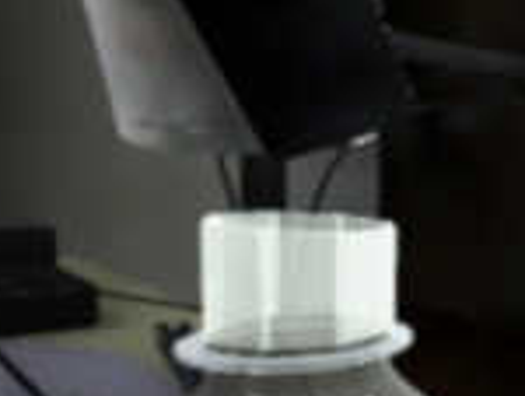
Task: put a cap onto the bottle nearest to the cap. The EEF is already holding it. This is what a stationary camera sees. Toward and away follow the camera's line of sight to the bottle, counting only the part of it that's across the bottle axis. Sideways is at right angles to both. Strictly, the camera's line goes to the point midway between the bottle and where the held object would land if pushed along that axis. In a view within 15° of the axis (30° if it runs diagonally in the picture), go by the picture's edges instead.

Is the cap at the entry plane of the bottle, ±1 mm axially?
No
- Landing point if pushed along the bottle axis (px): (262, 218)
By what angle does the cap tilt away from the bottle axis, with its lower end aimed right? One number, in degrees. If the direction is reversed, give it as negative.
7
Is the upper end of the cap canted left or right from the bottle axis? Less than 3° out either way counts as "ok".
Left
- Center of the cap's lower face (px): (261, 132)
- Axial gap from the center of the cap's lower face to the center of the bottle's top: 14.0 mm
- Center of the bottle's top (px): (306, 221)
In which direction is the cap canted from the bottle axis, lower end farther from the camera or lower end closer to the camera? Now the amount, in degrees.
Farther, 11°
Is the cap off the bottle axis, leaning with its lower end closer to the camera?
No
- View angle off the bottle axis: 82°
